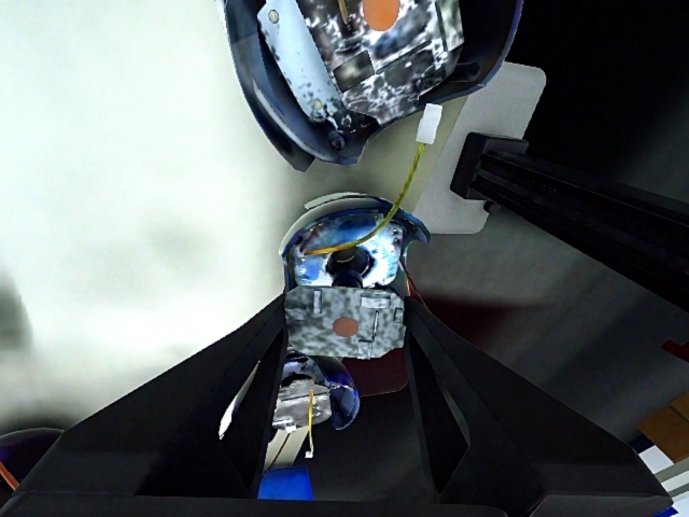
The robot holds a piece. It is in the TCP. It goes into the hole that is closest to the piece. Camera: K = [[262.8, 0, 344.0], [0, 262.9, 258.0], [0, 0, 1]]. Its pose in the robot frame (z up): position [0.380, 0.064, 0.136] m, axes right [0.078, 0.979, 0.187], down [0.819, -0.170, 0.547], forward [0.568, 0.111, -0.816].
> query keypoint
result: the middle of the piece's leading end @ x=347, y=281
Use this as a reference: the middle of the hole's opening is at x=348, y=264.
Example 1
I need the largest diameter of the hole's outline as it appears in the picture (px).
43 px

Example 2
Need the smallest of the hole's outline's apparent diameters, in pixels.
34 px

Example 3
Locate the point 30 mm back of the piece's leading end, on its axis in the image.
x=345, y=321

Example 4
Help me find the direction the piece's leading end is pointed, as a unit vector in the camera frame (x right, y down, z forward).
[0.03, -0.50, 0.86]

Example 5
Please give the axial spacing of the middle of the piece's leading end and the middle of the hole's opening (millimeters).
10.7 mm

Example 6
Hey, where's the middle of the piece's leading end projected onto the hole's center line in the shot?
x=352, y=275

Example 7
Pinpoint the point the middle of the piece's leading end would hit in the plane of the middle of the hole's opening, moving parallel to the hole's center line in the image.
x=343, y=269

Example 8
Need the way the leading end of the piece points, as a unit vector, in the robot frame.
[0.08, 0.22, -0.97]

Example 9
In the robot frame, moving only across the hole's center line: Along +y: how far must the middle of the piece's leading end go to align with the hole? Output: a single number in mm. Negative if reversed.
2.8

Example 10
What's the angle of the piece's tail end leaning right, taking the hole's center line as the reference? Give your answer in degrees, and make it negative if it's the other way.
-11

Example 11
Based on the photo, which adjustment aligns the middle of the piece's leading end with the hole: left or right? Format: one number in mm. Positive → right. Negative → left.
3.3

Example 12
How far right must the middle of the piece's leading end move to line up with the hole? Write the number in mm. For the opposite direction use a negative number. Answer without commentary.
3.3

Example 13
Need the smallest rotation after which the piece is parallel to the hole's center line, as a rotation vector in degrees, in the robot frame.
[-12, 5, 0]

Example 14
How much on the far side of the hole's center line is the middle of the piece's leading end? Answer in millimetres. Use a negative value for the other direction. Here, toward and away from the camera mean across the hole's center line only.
2.3

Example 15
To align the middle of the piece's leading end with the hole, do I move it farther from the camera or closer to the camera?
Closer

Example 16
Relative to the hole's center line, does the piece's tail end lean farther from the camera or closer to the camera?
Closer

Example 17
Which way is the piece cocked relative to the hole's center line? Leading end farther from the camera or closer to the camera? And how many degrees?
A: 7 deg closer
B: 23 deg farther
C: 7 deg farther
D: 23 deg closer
C

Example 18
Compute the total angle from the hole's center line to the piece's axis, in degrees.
13 deg
